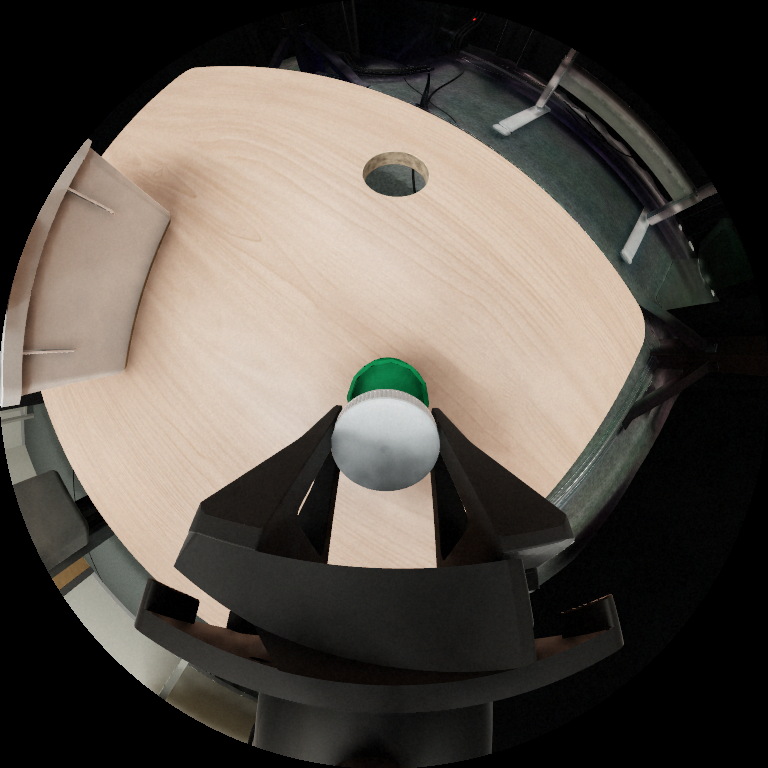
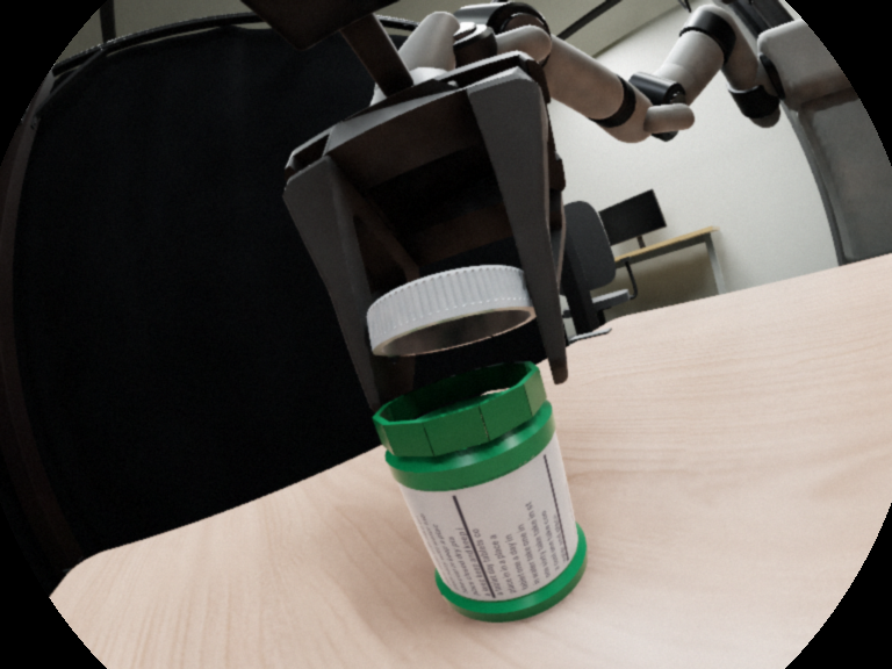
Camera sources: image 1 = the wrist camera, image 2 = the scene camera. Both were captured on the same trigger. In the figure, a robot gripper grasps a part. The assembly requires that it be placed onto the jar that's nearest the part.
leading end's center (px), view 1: (385, 438)
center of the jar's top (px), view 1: (387, 401)
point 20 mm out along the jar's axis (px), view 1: (388, 409)
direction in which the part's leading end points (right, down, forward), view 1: [0.03, -0.30, 0.95]
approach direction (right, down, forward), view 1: [0.01, -0.08, 1.00]
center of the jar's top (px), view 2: (454, 388)
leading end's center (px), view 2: (457, 335)
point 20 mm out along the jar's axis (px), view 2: (424, 295)
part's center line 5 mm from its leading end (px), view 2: (452, 315)
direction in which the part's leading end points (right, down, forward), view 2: [0.23, 0.96, -0.18]
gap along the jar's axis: 9.7 mm
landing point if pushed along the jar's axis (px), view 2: (469, 373)
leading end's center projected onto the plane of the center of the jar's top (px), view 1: (385, 431)

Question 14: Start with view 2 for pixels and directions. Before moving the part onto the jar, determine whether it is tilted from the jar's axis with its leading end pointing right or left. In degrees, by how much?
4 deg left

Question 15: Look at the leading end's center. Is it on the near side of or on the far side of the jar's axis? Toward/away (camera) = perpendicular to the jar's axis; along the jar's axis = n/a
far side

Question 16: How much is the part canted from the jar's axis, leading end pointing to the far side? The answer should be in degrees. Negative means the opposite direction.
-12
